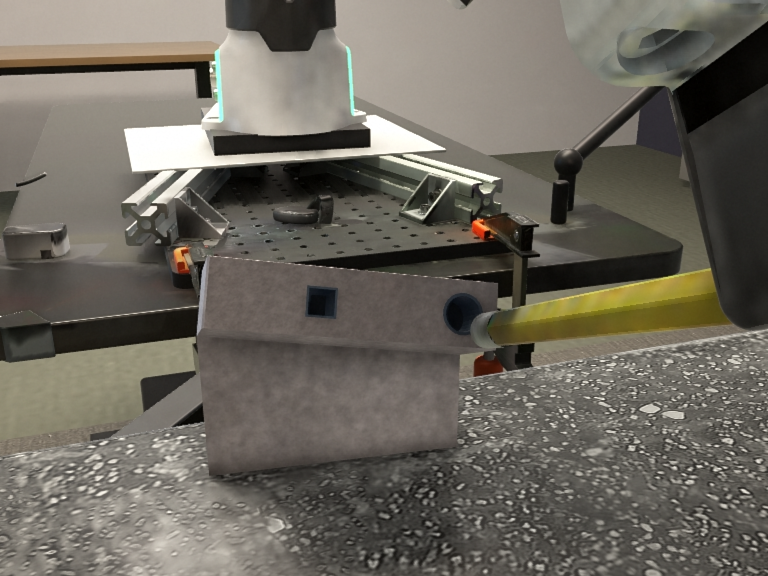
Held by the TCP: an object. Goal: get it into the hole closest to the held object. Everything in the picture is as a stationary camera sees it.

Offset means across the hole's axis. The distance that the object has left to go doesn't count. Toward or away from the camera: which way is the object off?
Toward the camera
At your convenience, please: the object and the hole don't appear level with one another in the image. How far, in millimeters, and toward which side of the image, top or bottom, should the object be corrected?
Toward the top, 4.8 mm
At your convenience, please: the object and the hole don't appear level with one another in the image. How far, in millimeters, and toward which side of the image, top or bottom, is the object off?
Toward the bottom, 4.8 mm
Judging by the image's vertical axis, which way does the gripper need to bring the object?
Up
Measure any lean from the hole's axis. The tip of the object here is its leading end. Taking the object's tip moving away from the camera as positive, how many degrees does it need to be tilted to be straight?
-1.9°
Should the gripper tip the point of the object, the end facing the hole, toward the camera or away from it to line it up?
Toward the camera
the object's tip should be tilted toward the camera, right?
yes
